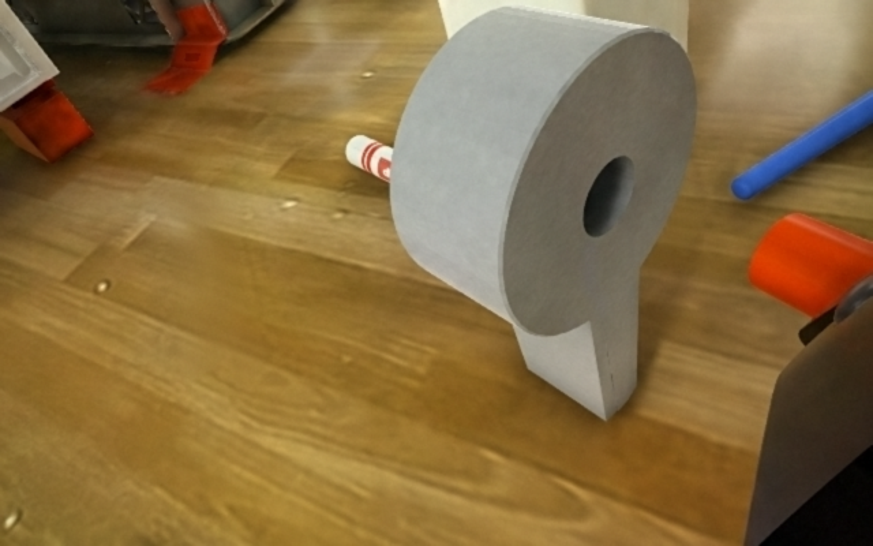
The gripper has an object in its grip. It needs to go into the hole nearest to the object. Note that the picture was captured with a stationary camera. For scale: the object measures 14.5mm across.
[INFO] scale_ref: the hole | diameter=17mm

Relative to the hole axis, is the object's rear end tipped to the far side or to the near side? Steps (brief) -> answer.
If it were straight, the object would be seen about 77° from end-on
It's seen about 65° from end-on
Its rear end leans 77 - 65 = 12° to the near side, so its leading end points to the far side
So: near side

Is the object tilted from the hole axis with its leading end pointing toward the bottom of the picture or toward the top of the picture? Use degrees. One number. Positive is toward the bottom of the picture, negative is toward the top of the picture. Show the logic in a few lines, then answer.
Leading end at x=777, y=251
10 mm back along its center line: x=833, y=277
If it were straight, that would be at x=839, y=274
The difference has a component of 4.8 px toward the bottom of the picture
At about 6.4 px/mm, that's 4.8 / 6.4 = 0.7 mm
Its rear end leans asin(0.7 / 10) = 4° that way, so its leading end points toward the top of the picture
So: -4

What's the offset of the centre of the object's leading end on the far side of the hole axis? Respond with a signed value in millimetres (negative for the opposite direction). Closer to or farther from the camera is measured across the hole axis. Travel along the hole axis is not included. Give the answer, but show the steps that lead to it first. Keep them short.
Leading end at x=777, y=251, hole at x=609, y=197
Gap along the axis ≈ 30.9 mm
Pushed straight in, it lands at x=624, y=193
Its miss has a component of 11.5 px to the far side
Scale that way ≈ 2.3 px/mm
Offset = 11.5 / 2.3 = 5.0 mm
So: 5.0

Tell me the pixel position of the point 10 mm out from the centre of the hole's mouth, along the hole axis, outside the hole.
x=654, y=214

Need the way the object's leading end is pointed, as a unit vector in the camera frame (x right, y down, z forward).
[-0.49, -0.45, 0.75]

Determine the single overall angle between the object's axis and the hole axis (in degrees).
13°

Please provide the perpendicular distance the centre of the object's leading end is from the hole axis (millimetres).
5.3 mm
